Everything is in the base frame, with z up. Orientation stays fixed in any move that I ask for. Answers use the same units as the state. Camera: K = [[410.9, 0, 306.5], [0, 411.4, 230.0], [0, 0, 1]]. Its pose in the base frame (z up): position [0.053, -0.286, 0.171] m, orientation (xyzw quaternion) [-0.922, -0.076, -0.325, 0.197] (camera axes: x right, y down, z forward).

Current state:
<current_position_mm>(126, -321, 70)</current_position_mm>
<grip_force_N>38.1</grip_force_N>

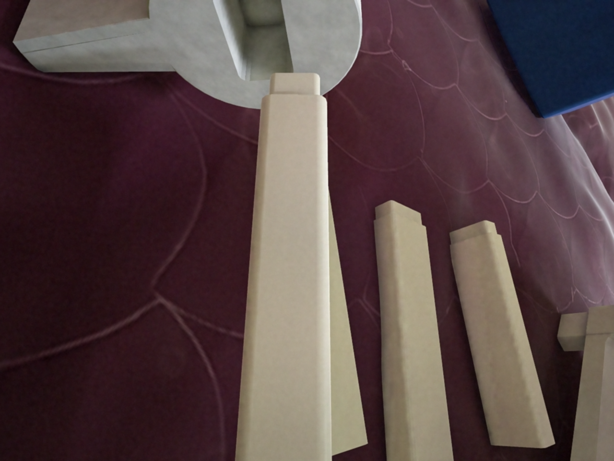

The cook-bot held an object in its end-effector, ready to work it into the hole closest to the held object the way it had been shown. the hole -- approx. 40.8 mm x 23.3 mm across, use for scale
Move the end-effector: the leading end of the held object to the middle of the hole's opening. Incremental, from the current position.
(-15, 29, -6)
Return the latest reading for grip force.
38.1 N
